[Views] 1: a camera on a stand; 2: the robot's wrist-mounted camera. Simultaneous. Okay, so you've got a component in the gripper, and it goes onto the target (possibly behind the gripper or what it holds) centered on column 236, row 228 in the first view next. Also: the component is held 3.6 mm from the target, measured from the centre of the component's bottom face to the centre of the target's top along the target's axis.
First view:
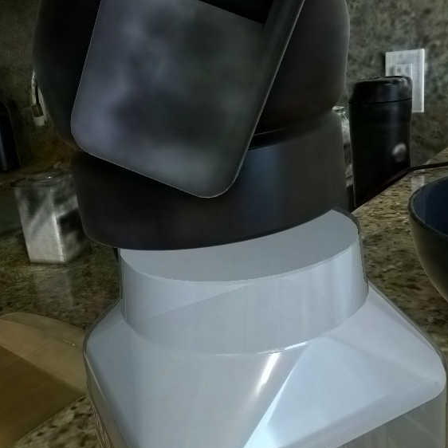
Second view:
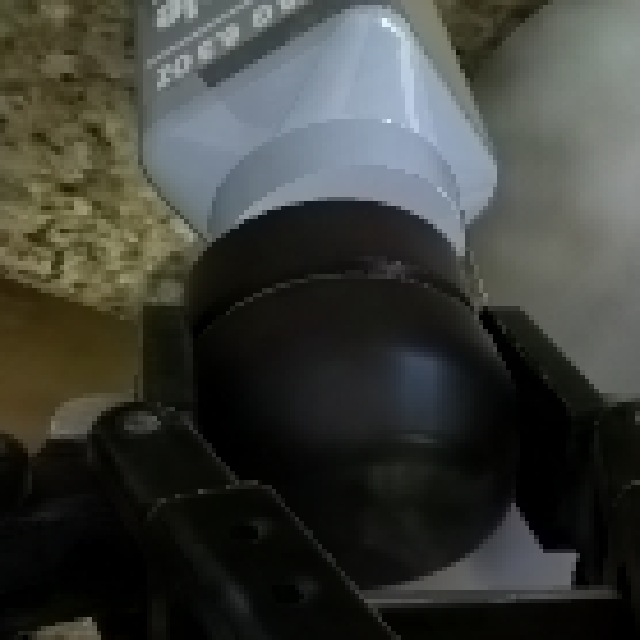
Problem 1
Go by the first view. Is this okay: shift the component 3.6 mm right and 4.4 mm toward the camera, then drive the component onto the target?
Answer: Not yet. Tilt the component's back end 3° right, pivoting on its leading end. Then make that move, and guide it straight on.
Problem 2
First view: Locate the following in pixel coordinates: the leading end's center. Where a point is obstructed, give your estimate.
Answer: (213, 204)
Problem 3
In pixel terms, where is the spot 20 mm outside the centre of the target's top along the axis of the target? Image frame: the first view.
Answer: (224, 116)
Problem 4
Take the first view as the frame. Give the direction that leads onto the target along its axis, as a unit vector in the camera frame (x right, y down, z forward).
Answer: [0.11, 0.96, 0.26]
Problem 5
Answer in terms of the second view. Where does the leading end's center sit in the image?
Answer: (321, 296)
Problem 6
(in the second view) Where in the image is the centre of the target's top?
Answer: (343, 263)
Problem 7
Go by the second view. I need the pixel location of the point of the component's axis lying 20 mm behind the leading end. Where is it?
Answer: (337, 395)
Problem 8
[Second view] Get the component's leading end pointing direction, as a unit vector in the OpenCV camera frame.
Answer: [-0.06, -0.73, 0.68]
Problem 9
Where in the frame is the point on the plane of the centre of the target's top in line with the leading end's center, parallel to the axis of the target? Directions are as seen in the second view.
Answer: (318, 281)
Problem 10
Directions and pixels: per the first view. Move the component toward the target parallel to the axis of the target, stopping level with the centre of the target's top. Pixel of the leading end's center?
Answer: (215, 222)
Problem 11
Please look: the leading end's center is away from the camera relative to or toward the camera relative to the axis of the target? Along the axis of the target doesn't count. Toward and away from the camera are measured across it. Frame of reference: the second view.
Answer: Away
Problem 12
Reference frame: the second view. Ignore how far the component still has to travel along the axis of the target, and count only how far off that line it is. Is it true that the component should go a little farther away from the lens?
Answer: No
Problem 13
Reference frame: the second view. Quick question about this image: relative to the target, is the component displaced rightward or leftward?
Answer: It's displaced leftward.
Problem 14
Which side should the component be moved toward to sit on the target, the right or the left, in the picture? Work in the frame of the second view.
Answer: right
